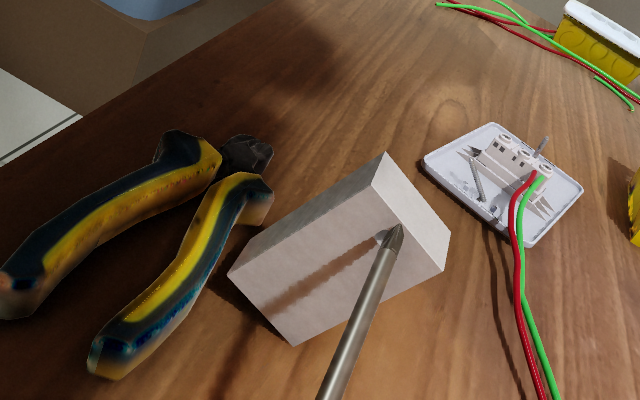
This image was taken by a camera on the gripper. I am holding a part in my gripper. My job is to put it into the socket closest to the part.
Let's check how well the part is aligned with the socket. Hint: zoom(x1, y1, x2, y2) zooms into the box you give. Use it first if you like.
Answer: zoom(340, 190, 450, 300)
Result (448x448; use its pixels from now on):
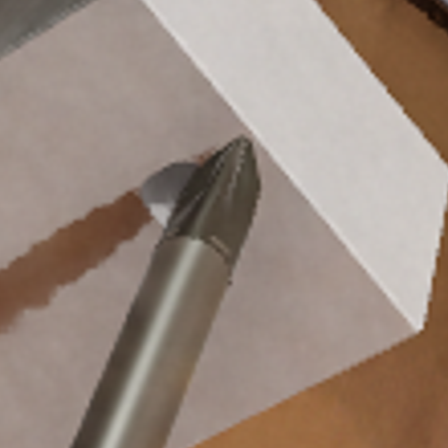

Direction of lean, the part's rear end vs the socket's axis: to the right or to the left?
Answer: left

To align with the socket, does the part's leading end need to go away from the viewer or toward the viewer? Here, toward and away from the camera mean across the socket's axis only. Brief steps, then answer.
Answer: Leading end at [244, 139], socket at [184, 198]
Gap along the axis ≈ 1.0 mm
Pushed straight in, it lands at [246, 132]
Its miss has a component of 82.2 px toward the viewer
Scale that way ≈ 10.8 px/mm
Offset = 82.2 / 10.8 = 7.6 mm
Answer: away

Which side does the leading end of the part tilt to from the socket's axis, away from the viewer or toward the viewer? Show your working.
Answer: Leading end at [244, 139]
30 mm back along its center line: [131, 412]
If it were straight, that would be at [171, 368]
The difference has a component of 58.9 px away from the viewer
At about 11.71 px/mm, that's 58.9 / 11.71 = 5.0 mm
Its rear end leans asin(5.0 / 30) = 10° that way, so its leading end points toward the viewer
Answer: toward

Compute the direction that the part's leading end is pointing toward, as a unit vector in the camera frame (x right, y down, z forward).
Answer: [0.35, -0.59, 0.73]

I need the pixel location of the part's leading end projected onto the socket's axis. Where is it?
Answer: [181, 205]

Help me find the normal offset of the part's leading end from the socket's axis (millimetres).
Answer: 8.2 mm
